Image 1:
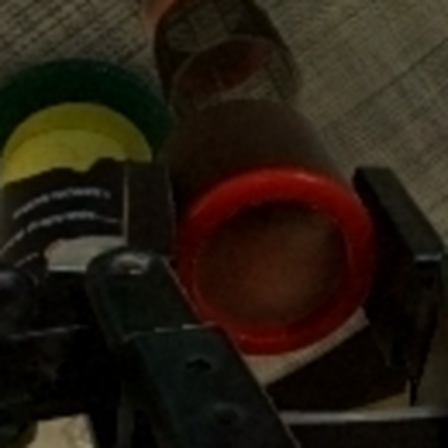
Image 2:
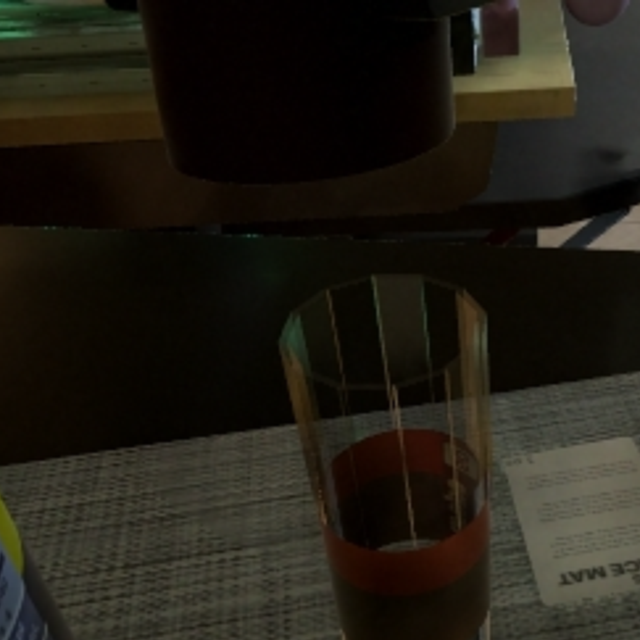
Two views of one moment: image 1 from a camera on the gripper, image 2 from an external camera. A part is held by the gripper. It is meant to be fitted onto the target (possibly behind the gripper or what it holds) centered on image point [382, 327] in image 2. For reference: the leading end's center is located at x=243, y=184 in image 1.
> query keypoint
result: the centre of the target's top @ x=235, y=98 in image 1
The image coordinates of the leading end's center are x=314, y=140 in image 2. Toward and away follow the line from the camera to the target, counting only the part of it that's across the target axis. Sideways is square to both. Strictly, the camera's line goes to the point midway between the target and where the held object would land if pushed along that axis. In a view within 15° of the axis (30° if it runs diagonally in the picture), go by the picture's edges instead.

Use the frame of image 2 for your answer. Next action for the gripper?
Swing the part's tail end 8° towards the camera, pivoting on its leading end. Move the part 5.8 mm right and 0.8 mm away from the camera. Then guide it straight on.
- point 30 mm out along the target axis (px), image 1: x=262, y=161
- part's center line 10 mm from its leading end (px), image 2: x=301, y=62
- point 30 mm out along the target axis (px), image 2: x=358, y=146
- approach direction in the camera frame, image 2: [0.06, 0.76, 0.64]
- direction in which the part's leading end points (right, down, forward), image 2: [0.07, 0.84, 0.53]
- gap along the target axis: 32.0 mm
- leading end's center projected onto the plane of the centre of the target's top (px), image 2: x=346, y=335
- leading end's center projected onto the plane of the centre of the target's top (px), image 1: x=217, y=113
